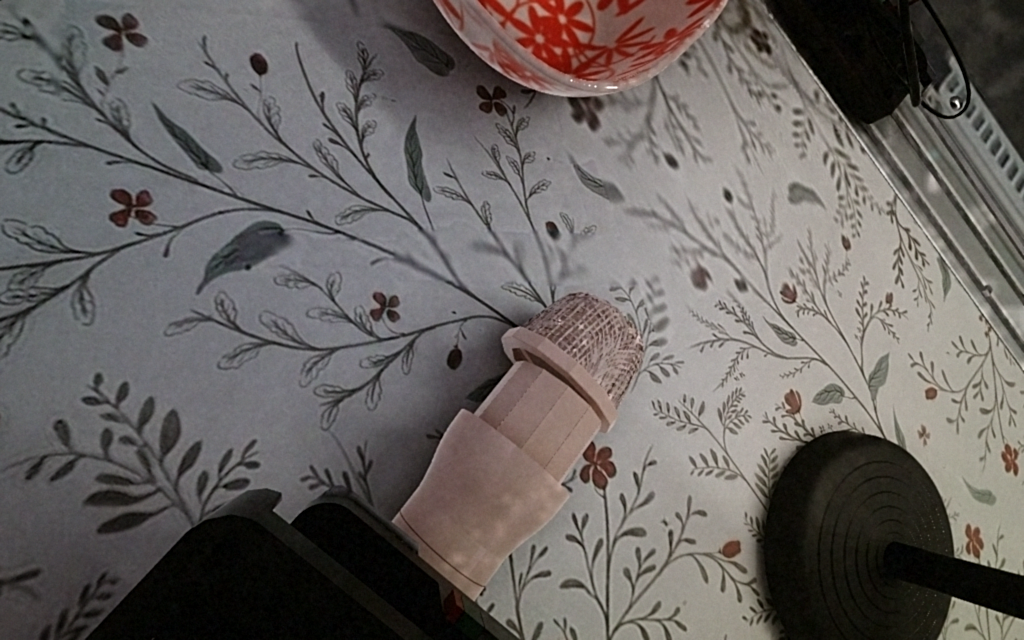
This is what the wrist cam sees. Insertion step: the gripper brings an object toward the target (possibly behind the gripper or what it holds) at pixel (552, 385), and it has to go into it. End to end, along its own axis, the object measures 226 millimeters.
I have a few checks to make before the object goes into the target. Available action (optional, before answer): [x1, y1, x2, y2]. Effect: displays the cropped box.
[310, 290, 660, 640]
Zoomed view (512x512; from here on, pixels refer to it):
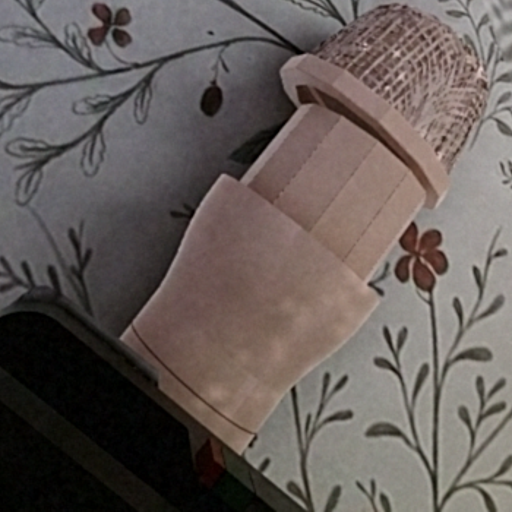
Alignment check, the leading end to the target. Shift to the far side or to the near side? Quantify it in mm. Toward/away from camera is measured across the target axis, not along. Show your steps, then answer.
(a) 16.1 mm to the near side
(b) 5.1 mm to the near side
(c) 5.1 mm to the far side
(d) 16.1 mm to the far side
Leading end at (362, 153), target at (355, 139)
Gap along the axis ≈ 2.6 mm
Pushed straight in, it lands at (369, 145)
Its miss has a component of 5.0 px to the near side
Scale that way ≈ 0.98 px/mm
Offset = 5.0 / 0.98 = 5.1 mm
Answer: c
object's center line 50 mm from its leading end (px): (227, 330)
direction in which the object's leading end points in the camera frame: [0.62, -0.73, 0.29]
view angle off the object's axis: 77°
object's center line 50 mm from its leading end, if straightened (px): (216, 320)
